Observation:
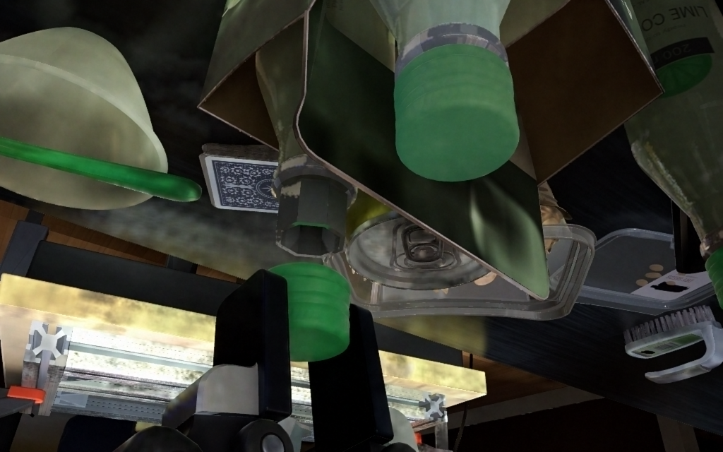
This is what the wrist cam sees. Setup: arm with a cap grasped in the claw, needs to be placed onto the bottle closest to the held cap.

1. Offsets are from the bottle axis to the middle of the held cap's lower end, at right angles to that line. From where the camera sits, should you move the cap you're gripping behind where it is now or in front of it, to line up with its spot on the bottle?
In front
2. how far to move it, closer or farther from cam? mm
closer, 2.3 mm
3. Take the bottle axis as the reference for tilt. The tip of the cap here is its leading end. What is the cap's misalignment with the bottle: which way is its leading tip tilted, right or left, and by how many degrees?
Left, 1.9 degrees
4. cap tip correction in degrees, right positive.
1.9
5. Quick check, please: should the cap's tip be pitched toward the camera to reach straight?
Yes
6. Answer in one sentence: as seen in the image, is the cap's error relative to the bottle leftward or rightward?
Its error is leftward.
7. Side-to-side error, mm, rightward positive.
-0.8 mm
